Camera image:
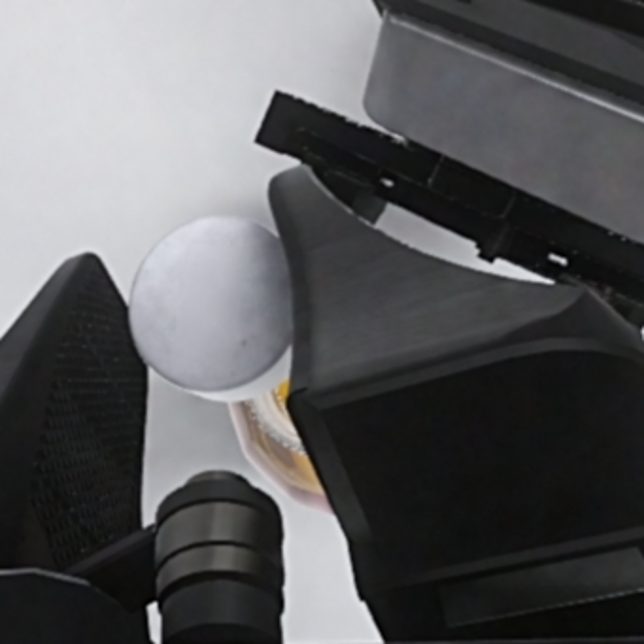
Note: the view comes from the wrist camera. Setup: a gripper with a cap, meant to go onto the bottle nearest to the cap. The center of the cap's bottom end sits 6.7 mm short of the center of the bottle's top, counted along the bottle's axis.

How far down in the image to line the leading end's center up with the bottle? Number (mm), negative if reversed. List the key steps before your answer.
Leading end at (232, 317), bottle at (312, 377)
Gap along the axis ≈ 6.7 mm
Pushed straight on, it lands at (241, 321)
Its miss has a component of 58.5 px up in the image
Scale that way ≈ 5.47 px/mm
Offset = 58.5 / 5.47 = 10.7 mm
Answer: 10.7
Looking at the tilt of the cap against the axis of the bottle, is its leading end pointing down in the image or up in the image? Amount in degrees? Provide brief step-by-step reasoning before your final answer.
Leading end at (232, 317)
10 mm back along its center line: (214, 303)
If it were straight, that would be at (216, 309)
The difference has a component of 6.0 px up in the image
At about 5.97 px/mm, that's 6.0 / 5.97 = 1.0 mm
Its back end leans asin(1.0 / 10) = 6° that way, so its leading end points down in the image
Answer: 6° down
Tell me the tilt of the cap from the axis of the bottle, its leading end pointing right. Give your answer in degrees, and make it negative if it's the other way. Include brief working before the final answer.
Leading end at (232, 317)
10 mm back along its center line: (214, 303)
If it were straight, that would be at (216, 309)
The difference has a component of 1.9 px left
At about 5.82 px/mm, that's 1.9 / 5.82 = 0.3 mm
Its back end leans asin(0.3 / 10) = 2° that way, so its leading end points right
Answer: 2
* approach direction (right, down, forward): [0.34, 0.14, 0.93]
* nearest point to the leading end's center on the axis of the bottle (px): (305, 375)
